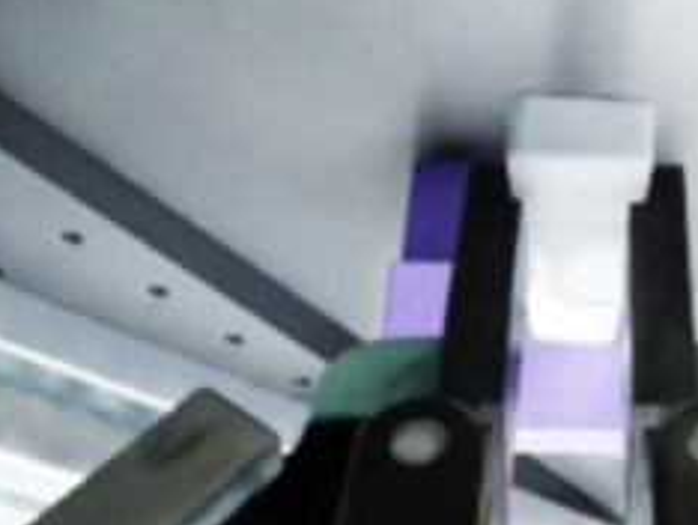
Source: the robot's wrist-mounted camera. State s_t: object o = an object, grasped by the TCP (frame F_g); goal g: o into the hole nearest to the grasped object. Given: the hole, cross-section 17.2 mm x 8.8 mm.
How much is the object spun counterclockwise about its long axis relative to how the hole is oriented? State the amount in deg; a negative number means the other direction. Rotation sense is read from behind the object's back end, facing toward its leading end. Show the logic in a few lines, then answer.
Across its leading end, its midline runs from (534, 318) to (615, 320)
Matched to the hole, that would run from (534, 318) to (615, 320)
So it's rolled about 0°
Answer: 0
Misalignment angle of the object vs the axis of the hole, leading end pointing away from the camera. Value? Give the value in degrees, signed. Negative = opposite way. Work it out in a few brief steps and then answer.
Leading end at (575, 319)
50 mm back along its center line: (578, 268)
If it were straight, that would be at (588, 220)
The difference has a component of 47.2 px toward the camera
At about 5.92 px/mm, that's 47.2 / 5.92 = 8.0 mm
Its back end leans asin(8.0 / 50) = 9° that way, so its leading end points away from the camera
Answer: 9
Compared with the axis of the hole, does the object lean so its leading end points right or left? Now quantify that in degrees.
Right, 1 degree
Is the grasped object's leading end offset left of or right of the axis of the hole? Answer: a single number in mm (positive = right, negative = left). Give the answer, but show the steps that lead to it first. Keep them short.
Leading end at (575, 319), hole at (562, 318)
Gap along the axis ≈ 0.9 mm
Pushed straight in, it lands at (575, 321)
Its miss has a component of 12.4 px right
Scale that way ≈ 5.15 px/mm
Offset = 12.4 / 5.15 = 2.4 mm
Answer: 2.4
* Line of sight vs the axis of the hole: 18 degrees
